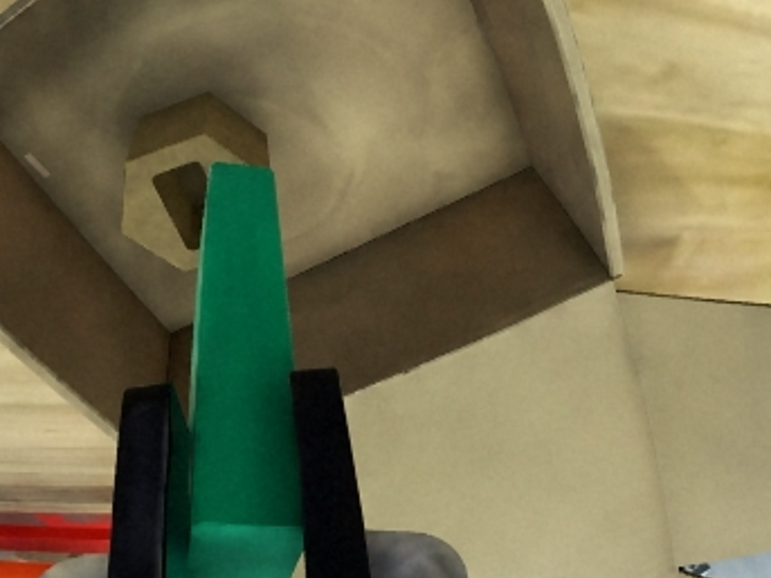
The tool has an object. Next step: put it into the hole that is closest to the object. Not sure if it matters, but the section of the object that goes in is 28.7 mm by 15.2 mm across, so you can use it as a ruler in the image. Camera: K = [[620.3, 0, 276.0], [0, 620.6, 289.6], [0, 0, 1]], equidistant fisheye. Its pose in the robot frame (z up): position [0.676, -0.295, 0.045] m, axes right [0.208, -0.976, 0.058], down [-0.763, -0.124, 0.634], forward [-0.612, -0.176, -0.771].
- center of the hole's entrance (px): x=193, y=207
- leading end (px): x=235, y=215
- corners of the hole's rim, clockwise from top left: x=149, y=177, x=199, y=159, x=235, y=237, x=188, y=252
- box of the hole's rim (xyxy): [149, 159, 235, 252]
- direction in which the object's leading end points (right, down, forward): [-0.05, -0.64, 0.77]
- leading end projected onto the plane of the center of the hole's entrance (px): x=234, y=153
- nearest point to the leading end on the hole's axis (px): x=187, y=276

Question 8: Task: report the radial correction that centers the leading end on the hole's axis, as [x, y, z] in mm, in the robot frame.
[-20.2, 9.2, 0.0]

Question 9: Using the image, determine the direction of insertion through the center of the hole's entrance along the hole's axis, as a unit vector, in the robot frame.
[0.00, 0.00, -1.00]

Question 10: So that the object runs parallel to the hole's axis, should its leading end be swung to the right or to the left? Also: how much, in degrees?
left, 0.3°

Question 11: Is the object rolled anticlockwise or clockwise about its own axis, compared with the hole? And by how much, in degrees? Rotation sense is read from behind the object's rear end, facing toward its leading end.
clockwise, 28.2°

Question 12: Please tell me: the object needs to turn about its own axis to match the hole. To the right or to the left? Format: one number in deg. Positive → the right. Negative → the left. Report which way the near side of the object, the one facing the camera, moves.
-28.2

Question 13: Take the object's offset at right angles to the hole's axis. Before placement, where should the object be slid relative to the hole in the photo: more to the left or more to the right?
It should be slid more to the left.

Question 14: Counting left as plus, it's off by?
-11.3 mm

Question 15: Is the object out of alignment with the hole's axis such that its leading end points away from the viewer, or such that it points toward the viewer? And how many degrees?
toward, 0.4°

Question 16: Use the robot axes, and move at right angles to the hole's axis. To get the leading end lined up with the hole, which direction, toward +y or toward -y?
+y

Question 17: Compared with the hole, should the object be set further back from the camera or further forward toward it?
Further back

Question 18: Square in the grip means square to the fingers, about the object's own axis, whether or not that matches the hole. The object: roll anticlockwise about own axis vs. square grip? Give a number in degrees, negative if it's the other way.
-14.6

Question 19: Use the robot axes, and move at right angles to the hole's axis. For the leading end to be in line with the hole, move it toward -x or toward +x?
-x
